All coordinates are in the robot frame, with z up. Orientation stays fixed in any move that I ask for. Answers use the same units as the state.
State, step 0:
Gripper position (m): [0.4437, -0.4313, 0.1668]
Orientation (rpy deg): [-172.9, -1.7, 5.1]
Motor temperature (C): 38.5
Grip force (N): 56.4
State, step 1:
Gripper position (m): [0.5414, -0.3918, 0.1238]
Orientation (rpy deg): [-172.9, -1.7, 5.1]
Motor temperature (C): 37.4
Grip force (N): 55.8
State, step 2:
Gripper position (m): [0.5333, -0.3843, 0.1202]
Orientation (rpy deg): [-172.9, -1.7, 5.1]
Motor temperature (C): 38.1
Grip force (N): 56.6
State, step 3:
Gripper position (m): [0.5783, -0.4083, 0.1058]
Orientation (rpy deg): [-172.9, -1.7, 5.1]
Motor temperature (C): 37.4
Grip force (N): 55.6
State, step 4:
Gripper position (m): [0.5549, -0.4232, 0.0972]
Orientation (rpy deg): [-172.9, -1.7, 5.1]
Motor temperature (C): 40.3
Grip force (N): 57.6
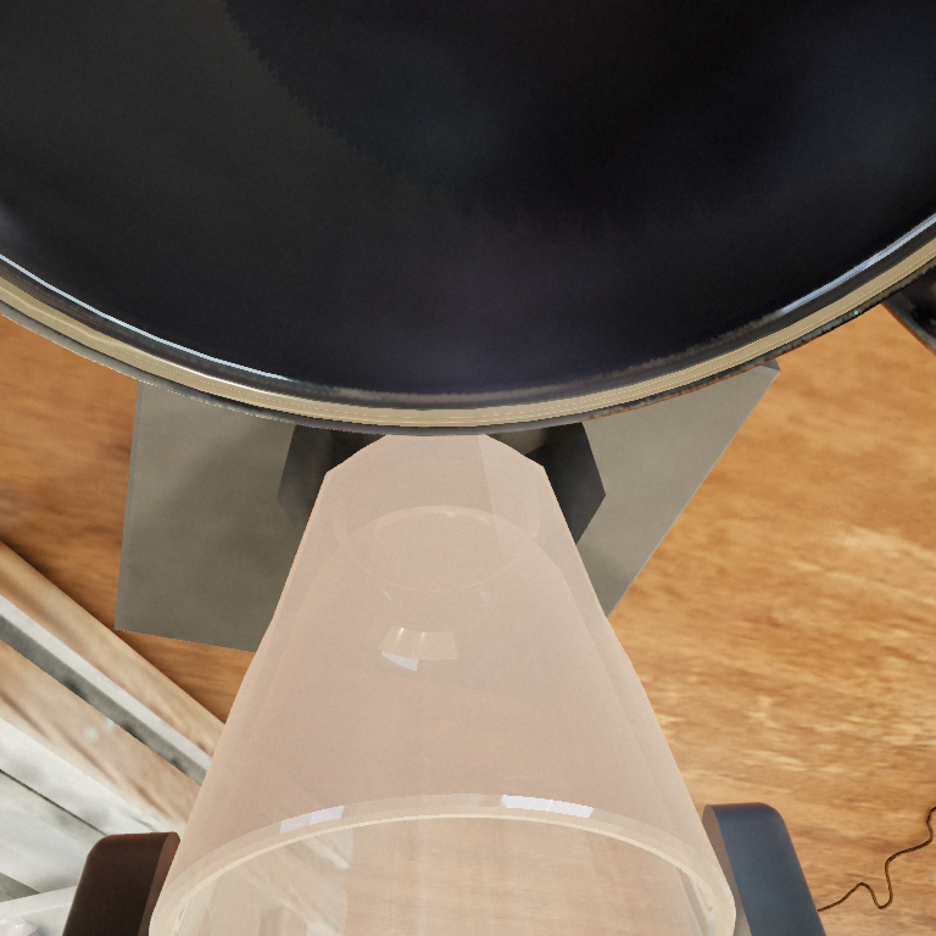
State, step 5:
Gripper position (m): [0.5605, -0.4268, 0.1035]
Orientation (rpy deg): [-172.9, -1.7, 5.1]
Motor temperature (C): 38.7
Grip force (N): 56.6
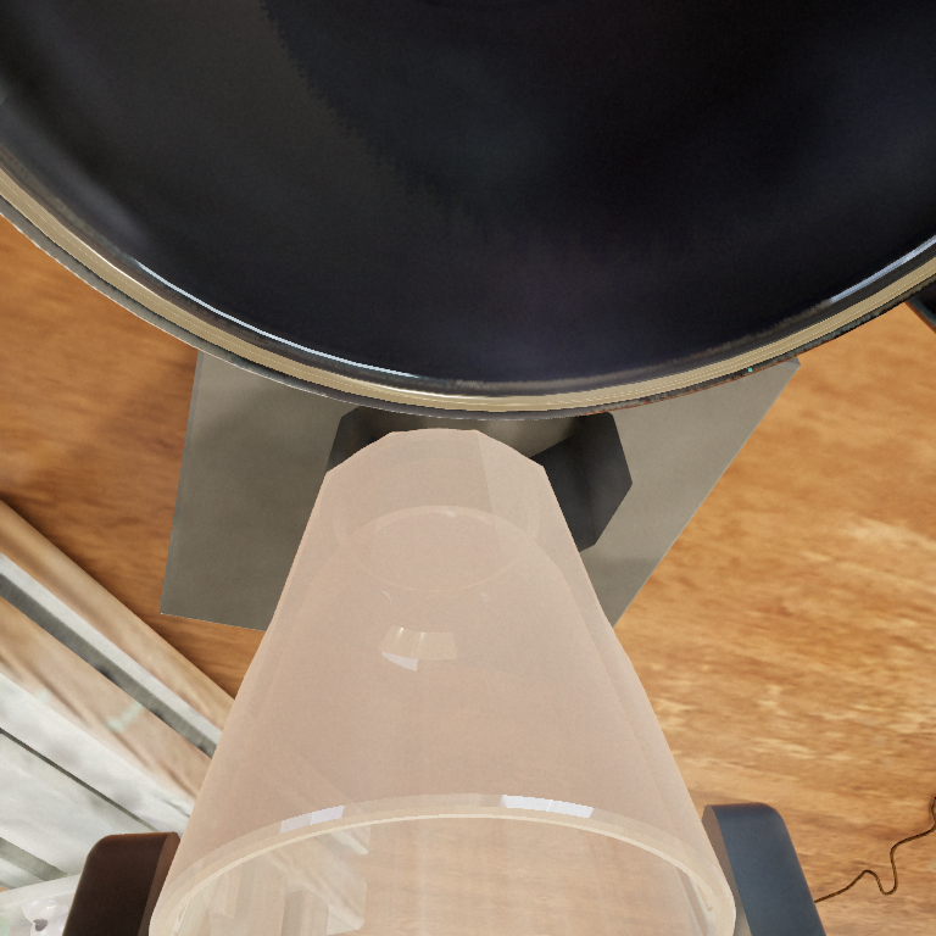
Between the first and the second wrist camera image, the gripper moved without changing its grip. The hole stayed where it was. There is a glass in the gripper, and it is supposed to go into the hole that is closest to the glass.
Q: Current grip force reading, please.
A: 56.6 N
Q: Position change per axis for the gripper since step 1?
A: [0.0191, -0.0350, -0.0203]
